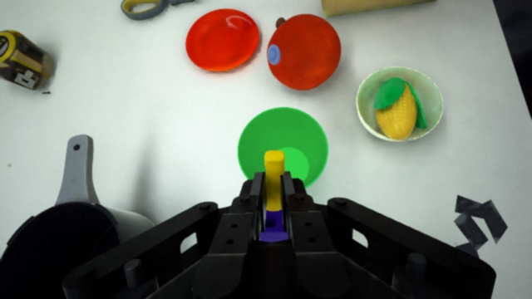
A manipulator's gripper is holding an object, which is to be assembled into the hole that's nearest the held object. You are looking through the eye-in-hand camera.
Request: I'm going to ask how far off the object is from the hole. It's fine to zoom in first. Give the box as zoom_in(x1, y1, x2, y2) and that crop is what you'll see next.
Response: zoom_in(200, 140, 310, 250)
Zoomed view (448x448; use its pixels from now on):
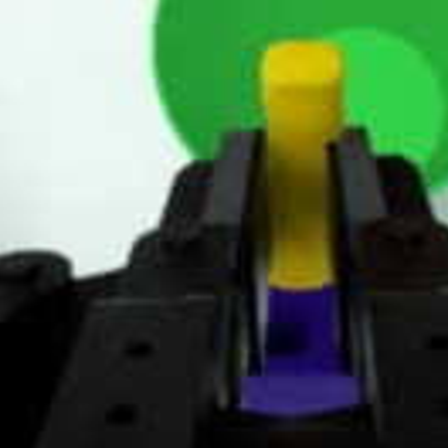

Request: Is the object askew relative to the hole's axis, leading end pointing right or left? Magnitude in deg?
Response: right, 0.4 degrees

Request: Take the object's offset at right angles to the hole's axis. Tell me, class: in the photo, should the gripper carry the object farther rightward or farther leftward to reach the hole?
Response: It should carry it farther leftward.

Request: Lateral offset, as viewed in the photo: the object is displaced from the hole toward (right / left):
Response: Right

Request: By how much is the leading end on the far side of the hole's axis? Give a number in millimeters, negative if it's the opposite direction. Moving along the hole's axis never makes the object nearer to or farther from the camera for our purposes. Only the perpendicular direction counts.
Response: -1.9

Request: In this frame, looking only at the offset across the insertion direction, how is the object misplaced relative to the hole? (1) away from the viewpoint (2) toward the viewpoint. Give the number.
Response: 2
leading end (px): x=299, y=270
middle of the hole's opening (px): x=277, y=331
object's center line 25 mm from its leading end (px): x=300, y=178
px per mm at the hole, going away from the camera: 4.5
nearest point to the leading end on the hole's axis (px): x=277, y=261
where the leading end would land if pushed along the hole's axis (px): x=297, y=340
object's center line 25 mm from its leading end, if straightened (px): x=301, y=181
